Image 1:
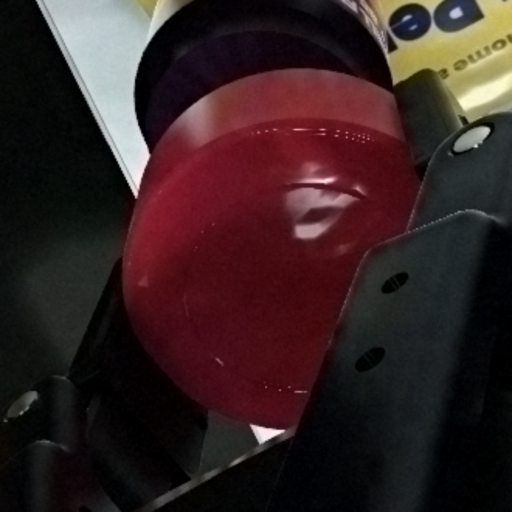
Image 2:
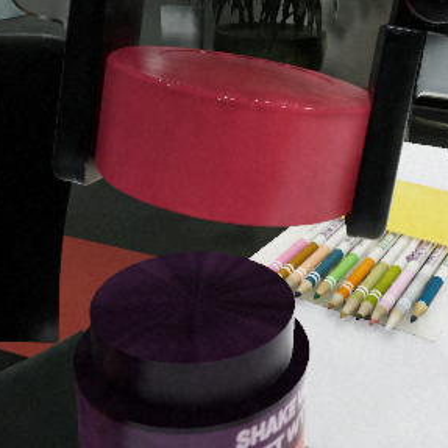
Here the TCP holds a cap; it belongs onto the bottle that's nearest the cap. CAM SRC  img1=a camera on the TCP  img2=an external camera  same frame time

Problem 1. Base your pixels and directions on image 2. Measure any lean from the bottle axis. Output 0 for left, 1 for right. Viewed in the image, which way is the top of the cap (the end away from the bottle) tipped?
1

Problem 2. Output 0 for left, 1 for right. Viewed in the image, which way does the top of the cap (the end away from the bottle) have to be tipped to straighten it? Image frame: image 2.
0

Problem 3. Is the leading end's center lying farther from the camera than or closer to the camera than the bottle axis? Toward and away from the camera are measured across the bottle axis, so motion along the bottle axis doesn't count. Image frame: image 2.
closer

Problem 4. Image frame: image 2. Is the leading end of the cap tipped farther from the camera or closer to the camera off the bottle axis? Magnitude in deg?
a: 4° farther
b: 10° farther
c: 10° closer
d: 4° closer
d
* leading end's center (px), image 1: (297, 221)
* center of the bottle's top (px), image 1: (260, 136)
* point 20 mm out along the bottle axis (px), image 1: (255, 200)
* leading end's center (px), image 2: (230, 175)
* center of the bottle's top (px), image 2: (194, 300)
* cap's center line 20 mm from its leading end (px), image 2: (246, 73)
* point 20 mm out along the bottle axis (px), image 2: (194, 213)
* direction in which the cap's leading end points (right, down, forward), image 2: [-0.19, 0.94, 0.27]
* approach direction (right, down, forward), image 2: [-0.06, 0.93, 0.36]
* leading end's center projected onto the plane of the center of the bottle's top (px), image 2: (228, 307)
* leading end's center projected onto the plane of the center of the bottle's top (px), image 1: (299, 123)

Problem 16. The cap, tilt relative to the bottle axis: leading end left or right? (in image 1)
left

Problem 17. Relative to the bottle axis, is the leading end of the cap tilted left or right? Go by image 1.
left
